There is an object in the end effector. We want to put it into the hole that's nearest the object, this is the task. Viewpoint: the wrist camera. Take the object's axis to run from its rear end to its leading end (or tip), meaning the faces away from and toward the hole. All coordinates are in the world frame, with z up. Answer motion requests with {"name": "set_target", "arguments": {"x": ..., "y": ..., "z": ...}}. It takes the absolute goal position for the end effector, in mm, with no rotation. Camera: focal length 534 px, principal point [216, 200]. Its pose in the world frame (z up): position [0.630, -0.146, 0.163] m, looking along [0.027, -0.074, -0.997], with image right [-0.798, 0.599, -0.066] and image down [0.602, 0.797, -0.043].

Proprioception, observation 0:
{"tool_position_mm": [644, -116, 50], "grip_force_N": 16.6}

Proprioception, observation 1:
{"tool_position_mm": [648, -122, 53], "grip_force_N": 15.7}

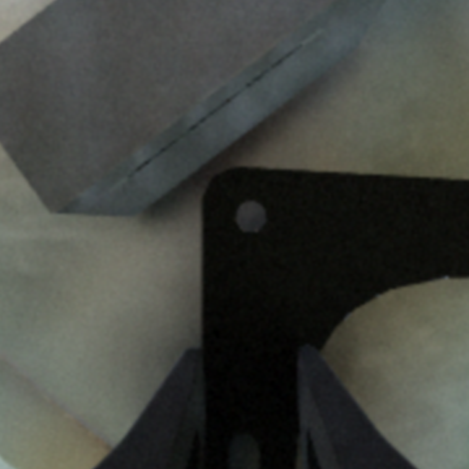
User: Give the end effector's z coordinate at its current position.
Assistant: 53 mm
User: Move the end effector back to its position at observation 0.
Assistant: {"name": "set_target", "arguments": {"x": 644, "y": -116, "z": 50}}
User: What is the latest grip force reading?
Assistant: 15.7 N
